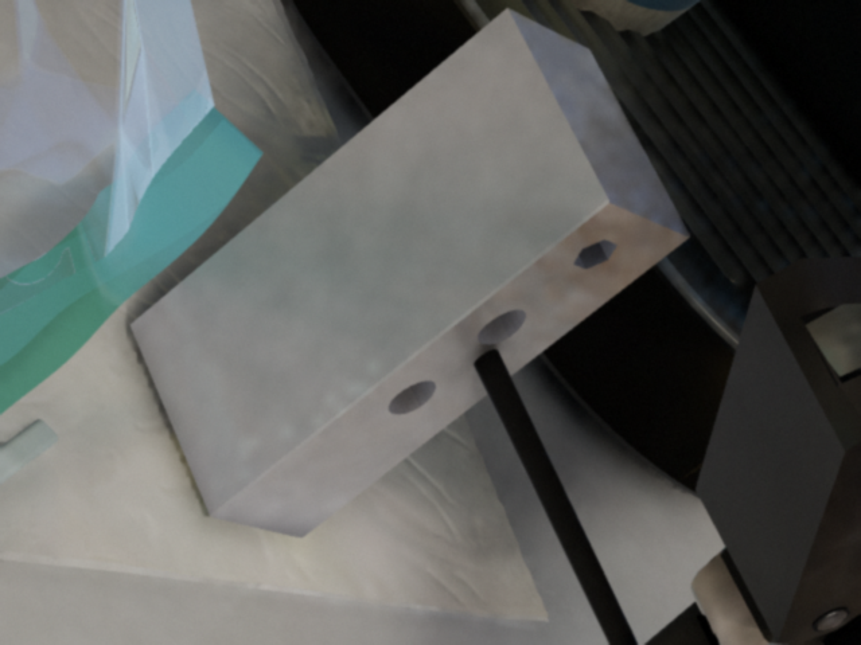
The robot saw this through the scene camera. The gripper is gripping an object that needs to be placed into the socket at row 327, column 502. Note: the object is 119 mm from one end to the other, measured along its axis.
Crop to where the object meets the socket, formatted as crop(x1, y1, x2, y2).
crop(350, 240, 660, 550)
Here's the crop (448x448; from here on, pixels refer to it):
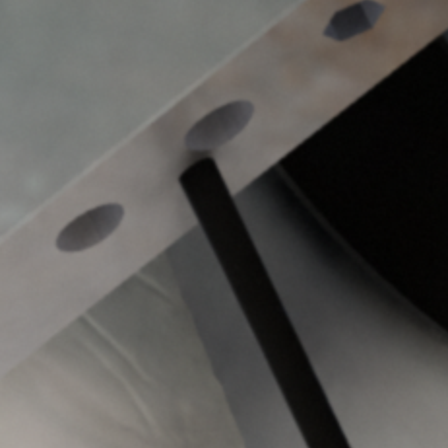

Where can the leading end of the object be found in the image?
(196, 170)

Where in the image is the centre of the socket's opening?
(220, 125)

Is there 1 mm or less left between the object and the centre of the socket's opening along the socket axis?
Yes

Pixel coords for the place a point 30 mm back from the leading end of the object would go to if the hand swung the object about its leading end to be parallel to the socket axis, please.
(300, 384)

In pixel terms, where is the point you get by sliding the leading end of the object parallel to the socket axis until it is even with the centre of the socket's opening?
(195, 168)

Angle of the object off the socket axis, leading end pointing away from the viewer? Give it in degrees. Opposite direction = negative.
0.7

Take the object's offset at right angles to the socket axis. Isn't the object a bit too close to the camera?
No

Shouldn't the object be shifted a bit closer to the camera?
Yes

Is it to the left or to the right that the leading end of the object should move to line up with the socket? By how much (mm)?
Right, 4.7 mm

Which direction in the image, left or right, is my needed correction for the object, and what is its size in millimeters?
Right, 4.7 mm
